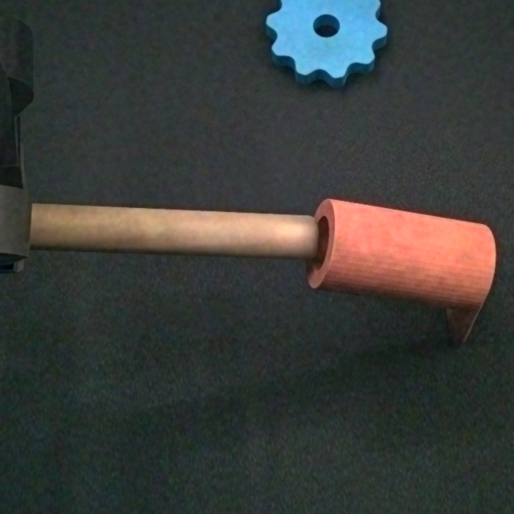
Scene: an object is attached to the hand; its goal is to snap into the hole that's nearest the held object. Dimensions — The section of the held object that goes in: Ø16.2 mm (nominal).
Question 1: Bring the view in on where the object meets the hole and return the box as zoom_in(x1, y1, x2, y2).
zoom_in(150, 90, 390, 330)
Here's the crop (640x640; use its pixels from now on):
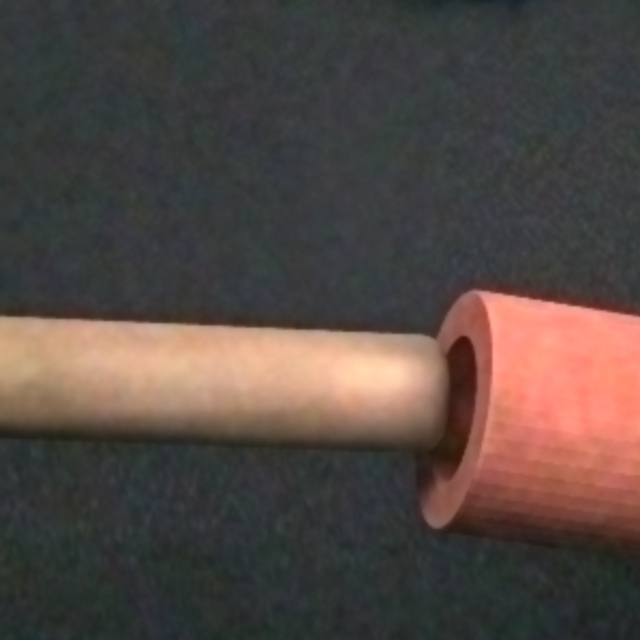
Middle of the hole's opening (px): [452, 409]
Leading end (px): [439, 394]
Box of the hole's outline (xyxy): [429, 335, 476, 484]
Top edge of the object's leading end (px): [441, 337]
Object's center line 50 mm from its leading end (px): [67, 384]
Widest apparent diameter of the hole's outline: 150 px
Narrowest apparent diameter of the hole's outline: 42 px
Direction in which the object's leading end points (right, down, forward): [0.98, 0.02, 0.22]

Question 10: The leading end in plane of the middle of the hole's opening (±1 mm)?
Yes
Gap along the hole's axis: 0.7 mm
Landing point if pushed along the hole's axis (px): [444, 395]
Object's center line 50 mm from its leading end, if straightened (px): [72, 336]

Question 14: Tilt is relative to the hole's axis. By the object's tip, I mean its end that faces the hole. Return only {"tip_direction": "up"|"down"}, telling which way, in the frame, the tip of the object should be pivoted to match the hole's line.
{"tip_direction": "down"}

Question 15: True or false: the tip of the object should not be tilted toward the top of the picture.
True

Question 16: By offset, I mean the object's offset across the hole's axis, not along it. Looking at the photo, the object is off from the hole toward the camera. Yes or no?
No

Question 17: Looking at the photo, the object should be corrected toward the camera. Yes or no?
Yes
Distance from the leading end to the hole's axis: 5.3 mm
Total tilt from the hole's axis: 7°
